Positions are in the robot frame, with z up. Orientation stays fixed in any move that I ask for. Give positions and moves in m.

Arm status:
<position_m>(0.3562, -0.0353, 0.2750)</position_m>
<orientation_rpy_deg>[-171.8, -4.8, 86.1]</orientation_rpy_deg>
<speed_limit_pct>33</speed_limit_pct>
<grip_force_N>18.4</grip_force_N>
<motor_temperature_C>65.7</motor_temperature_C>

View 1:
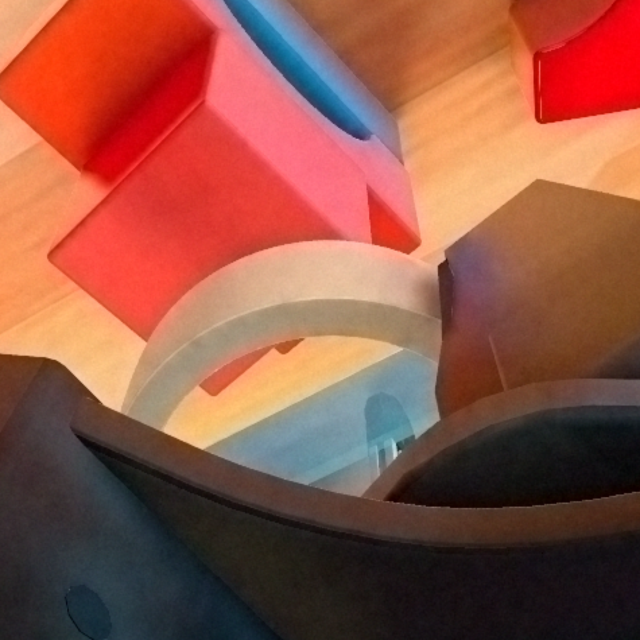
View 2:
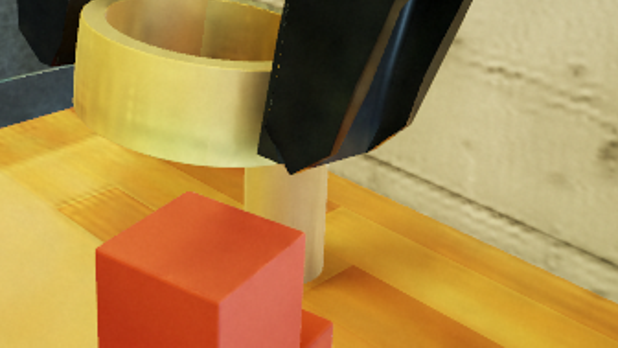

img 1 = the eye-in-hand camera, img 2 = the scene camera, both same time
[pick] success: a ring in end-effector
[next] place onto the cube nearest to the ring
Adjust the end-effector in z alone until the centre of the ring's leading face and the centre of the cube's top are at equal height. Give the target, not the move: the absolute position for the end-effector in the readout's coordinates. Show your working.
Now at (0.3562, -0.0353, 0.2750)
Move by (0.0000, 0.0000, -0.0323)
x: 0.3562 + 0.0000 = 0.3562
y: -0.0353 + 0.0000 = -0.0353
z: 0.2750 - 0.0323 = 0.2427
Answer: (0.3562, -0.0353, 0.2427)
